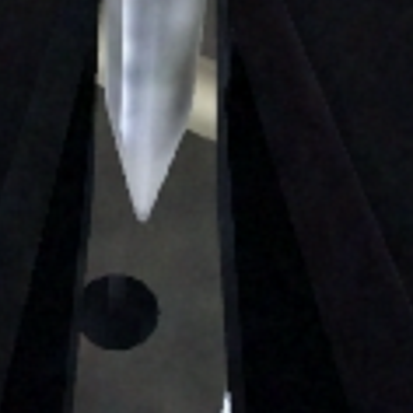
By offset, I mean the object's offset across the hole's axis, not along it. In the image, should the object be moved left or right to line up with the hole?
Left
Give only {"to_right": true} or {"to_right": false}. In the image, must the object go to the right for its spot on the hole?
{"to_right": false}
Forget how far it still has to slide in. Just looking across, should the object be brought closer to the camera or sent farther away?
closer
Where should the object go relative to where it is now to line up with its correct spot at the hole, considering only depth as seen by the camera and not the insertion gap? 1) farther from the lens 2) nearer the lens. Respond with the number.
2
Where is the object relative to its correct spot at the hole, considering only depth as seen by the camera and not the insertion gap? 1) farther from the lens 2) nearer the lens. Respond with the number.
1
